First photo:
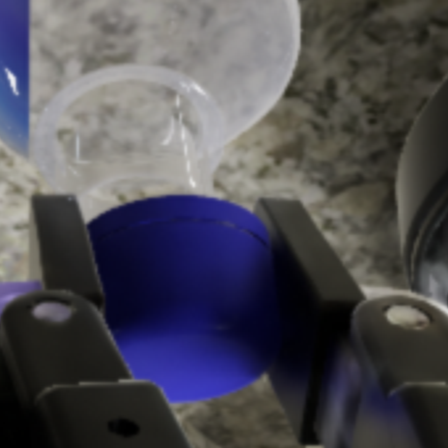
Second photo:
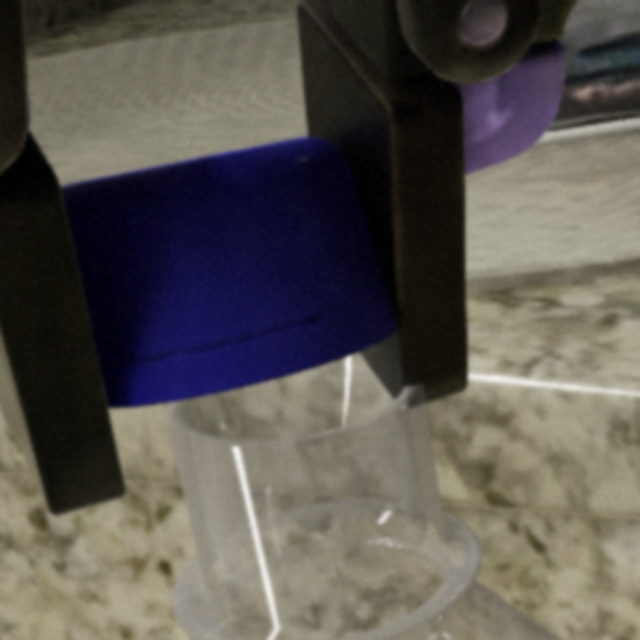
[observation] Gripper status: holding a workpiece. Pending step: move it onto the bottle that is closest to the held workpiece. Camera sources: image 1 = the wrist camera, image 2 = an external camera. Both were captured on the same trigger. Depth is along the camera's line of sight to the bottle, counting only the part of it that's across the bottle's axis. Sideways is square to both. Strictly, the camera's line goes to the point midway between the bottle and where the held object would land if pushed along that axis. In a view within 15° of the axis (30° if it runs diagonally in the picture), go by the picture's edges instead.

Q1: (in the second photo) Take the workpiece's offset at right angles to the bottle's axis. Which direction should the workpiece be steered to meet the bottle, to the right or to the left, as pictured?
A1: It should be steered to the right.
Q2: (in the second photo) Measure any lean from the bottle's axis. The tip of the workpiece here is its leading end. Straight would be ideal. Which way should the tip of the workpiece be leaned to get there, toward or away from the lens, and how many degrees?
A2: Away from the lens, 13°
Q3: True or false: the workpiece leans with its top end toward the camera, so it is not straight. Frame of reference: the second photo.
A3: False
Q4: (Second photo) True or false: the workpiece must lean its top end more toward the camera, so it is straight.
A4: True
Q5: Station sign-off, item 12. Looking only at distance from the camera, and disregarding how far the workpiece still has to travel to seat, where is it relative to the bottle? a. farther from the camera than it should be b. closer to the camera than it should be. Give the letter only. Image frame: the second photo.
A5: b
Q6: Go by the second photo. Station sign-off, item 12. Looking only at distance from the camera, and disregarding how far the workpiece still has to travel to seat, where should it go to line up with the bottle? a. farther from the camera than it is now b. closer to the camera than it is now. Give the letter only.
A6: a
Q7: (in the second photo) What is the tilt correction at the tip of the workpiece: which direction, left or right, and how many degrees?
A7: Left, 5°
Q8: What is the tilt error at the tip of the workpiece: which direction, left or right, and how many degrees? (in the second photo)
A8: Right, 5°
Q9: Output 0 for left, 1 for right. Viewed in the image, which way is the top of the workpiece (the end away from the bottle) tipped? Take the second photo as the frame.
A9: 0
